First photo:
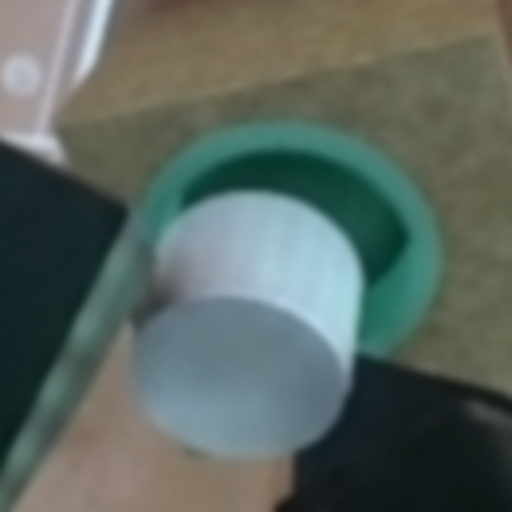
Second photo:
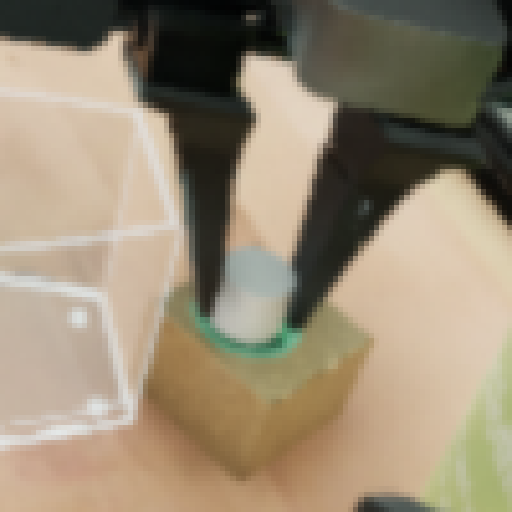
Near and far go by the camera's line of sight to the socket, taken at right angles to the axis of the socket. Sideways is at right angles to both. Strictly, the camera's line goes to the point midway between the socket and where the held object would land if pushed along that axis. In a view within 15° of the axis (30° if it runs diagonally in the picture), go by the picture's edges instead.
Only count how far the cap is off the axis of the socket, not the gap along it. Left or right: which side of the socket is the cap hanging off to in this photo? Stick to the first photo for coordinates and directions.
left
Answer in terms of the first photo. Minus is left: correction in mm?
3 mm
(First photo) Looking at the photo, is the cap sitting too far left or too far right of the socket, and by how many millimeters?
Too far left, 3 mm
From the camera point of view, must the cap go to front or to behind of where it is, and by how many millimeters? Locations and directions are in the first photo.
To front, 2 mm
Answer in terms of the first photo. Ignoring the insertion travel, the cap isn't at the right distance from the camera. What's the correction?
Bring it closer to the camera.
